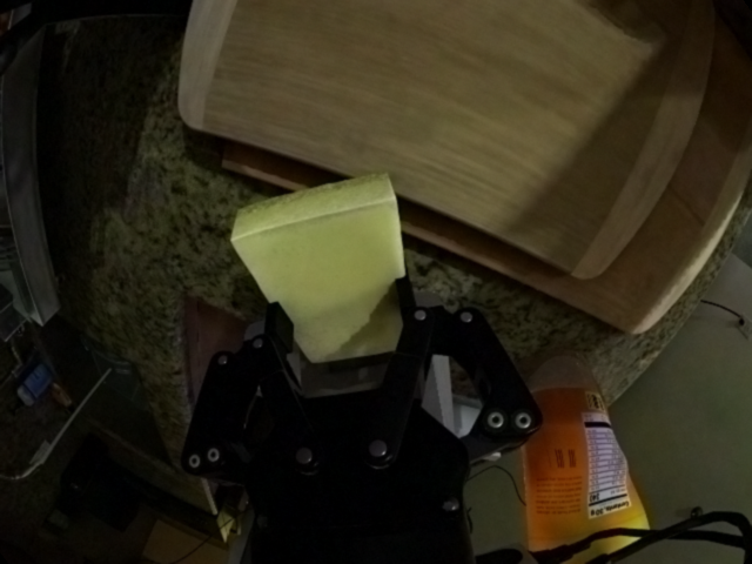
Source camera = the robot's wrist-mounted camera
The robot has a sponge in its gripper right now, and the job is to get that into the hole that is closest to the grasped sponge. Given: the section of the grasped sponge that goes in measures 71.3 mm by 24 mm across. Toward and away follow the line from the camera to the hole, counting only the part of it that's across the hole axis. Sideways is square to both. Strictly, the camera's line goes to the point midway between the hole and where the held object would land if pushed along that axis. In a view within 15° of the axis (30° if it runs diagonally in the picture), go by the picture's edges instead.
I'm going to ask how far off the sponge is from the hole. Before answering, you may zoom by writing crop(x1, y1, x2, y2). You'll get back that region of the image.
crop(100, 70, 500, 470)
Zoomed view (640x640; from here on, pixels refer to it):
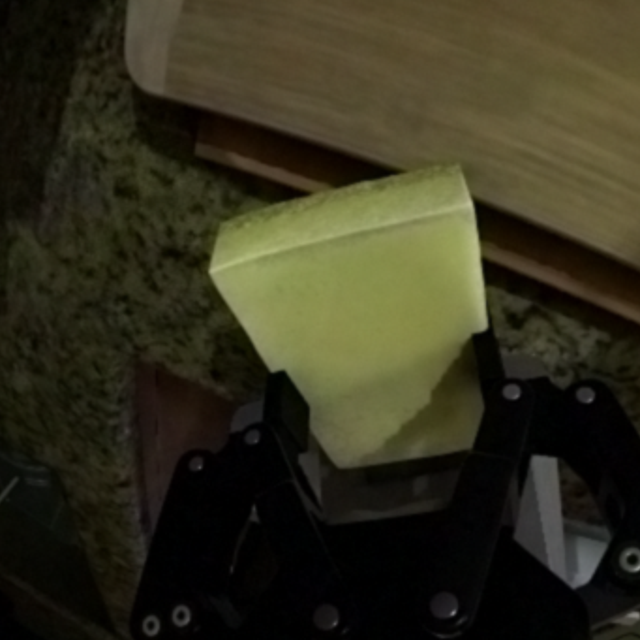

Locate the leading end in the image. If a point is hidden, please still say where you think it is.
(417, 436)

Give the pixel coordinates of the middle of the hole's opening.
(416, 449)

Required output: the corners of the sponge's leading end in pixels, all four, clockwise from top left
(338, 427), (494, 397), (504, 443), (339, 473)

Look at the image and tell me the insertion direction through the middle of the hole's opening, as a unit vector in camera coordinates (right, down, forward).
[0.37, 0.41, 0.83]

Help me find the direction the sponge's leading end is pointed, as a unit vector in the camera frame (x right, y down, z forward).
[0.16, 0.64, 0.76]

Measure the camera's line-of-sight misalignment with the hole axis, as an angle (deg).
28

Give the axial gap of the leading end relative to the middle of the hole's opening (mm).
11.0

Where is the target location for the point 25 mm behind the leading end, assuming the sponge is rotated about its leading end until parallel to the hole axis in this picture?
(390, 419)

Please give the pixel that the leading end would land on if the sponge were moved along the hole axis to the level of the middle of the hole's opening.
(428, 442)

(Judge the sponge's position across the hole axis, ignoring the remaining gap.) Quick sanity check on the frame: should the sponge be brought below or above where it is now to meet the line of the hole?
Below

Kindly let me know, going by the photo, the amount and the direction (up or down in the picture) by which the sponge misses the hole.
Up, 5.2 mm

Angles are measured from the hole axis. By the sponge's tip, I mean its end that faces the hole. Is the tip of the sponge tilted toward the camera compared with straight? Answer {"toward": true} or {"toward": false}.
{"toward": false}

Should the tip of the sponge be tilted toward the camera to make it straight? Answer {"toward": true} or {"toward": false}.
{"toward": true}

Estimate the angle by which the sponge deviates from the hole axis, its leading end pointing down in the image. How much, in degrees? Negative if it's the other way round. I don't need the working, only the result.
18

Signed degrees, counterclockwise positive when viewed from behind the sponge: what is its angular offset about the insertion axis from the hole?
+3

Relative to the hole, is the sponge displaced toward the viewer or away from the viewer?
Toward the viewer

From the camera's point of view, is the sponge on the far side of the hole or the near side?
The near side
